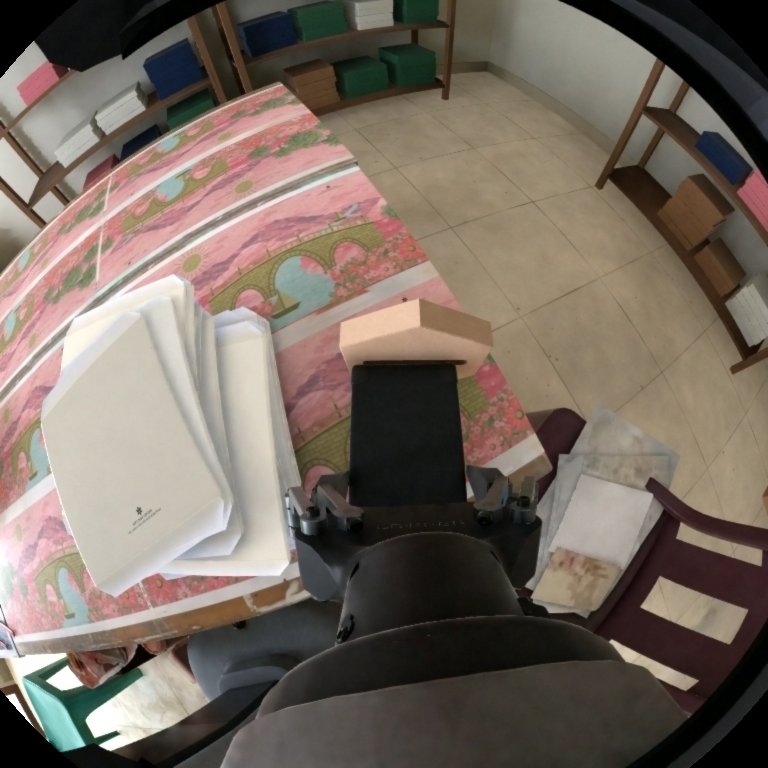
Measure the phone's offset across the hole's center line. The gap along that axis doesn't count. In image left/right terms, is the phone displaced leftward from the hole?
Yes
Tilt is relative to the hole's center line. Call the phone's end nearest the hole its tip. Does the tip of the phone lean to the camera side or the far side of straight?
It leans to the far side, by 9°.
